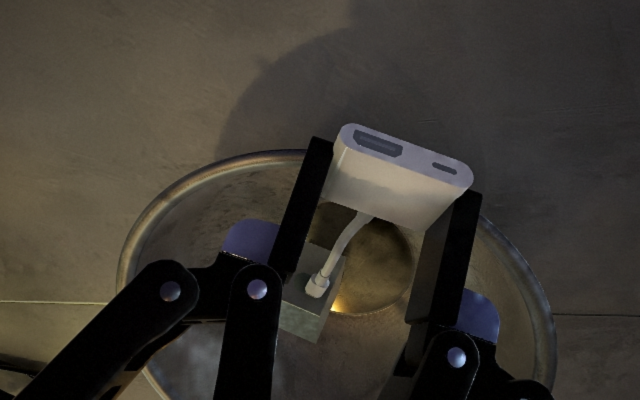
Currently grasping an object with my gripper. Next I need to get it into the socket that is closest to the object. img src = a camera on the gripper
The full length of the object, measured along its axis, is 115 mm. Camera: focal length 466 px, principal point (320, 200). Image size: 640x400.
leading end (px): (310, 295)
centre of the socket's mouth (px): (306, 283)
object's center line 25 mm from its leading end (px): (323, 276)
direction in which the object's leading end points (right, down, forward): [-0.23, 0.49, 0.84]
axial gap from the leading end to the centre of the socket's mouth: 1.8 mm
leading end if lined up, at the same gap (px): (306, 282)
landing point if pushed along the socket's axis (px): (310, 296)

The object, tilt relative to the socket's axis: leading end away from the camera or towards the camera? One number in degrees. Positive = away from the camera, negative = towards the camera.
4.0

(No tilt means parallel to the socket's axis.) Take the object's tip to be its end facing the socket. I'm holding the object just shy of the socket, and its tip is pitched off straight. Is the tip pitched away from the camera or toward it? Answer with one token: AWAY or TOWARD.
AWAY

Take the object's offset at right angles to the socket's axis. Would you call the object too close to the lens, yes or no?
Yes

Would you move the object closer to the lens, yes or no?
No

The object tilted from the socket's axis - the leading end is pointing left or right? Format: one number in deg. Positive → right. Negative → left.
-10.6
